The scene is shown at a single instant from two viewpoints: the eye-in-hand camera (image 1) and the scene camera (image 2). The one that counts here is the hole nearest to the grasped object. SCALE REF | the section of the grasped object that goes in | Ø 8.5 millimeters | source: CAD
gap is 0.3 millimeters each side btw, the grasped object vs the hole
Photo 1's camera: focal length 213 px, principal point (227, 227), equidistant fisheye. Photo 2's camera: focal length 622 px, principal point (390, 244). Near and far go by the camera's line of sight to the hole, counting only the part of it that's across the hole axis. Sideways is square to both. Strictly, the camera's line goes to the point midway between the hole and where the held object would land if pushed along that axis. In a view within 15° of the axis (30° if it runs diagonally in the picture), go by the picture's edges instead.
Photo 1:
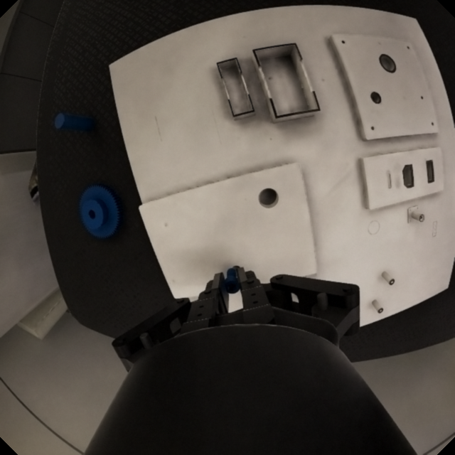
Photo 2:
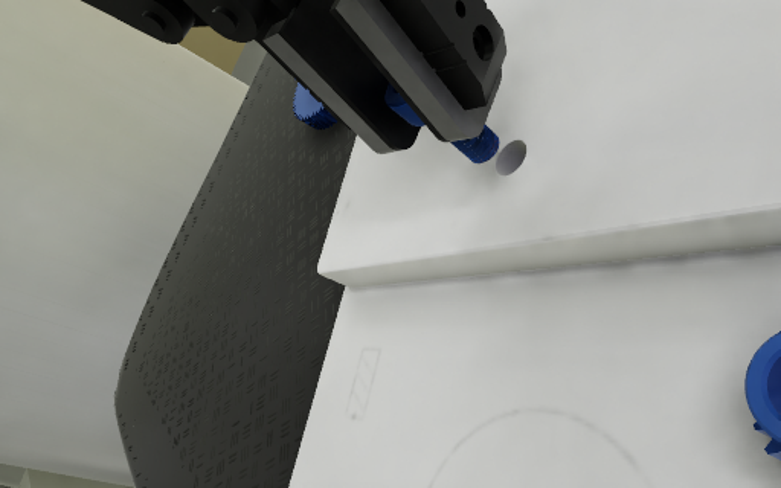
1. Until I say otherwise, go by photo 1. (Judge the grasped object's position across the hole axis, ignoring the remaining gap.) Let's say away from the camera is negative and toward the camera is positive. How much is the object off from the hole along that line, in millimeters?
-0.7 mm
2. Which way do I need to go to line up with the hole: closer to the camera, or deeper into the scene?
Closer to the camera.
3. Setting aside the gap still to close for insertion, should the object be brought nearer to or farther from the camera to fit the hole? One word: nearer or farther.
nearer
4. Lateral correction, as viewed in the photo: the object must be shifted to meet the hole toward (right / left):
Right
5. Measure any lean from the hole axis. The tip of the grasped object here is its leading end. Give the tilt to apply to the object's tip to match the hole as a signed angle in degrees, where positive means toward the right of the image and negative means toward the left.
+6.7°
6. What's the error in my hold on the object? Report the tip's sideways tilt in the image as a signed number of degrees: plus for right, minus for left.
-6.7°
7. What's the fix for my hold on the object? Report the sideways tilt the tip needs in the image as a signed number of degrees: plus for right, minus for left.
6.7°
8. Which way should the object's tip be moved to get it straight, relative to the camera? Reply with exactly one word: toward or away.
toward
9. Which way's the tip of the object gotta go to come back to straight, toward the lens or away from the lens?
Toward
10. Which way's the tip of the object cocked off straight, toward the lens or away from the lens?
Away
